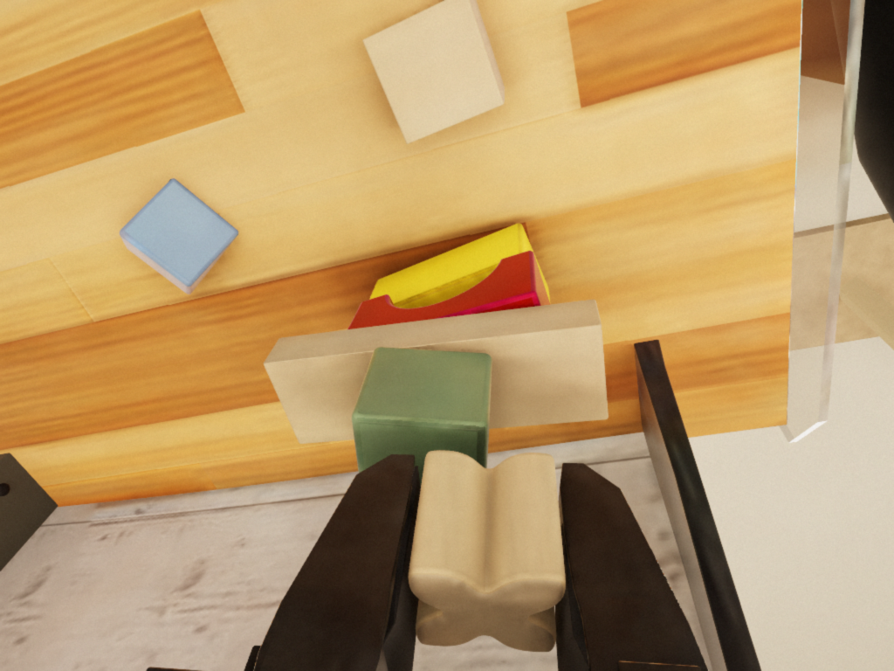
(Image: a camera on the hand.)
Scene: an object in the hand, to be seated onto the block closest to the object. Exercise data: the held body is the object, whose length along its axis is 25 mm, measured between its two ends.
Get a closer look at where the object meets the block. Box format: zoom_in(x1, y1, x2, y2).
zoom_in(370, 211, 830, 671)
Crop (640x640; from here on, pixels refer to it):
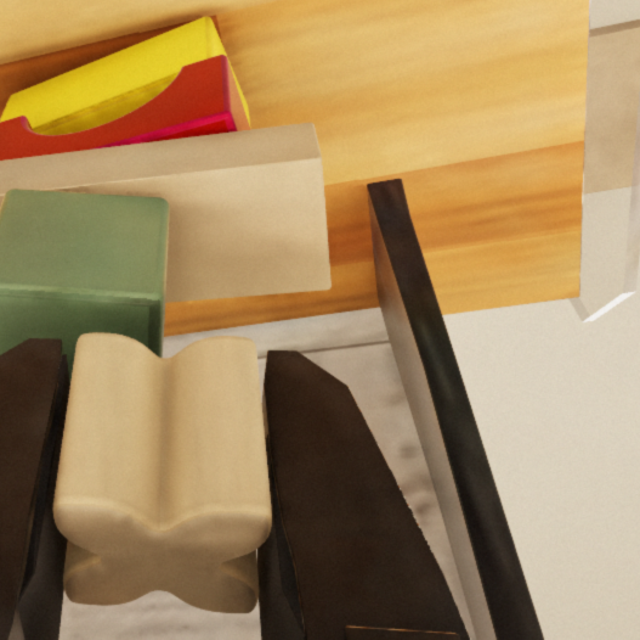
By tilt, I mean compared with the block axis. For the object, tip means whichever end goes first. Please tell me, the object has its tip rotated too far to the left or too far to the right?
Too far to the left.
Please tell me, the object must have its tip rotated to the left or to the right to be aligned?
To the right.
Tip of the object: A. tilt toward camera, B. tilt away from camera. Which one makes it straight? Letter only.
B
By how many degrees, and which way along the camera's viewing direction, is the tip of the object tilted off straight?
4.9° toward the camera
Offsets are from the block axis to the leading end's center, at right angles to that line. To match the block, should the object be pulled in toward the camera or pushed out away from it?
Pushed out
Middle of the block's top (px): (69, 363)
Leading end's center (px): (164, 387)
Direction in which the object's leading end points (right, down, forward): [0.08, -0.60, 0.79]
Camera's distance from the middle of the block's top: 12.6 cm
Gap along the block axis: 0.009 m
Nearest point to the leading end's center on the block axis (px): (61, 408)
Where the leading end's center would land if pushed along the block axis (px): (166, 343)
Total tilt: 5.1 degrees
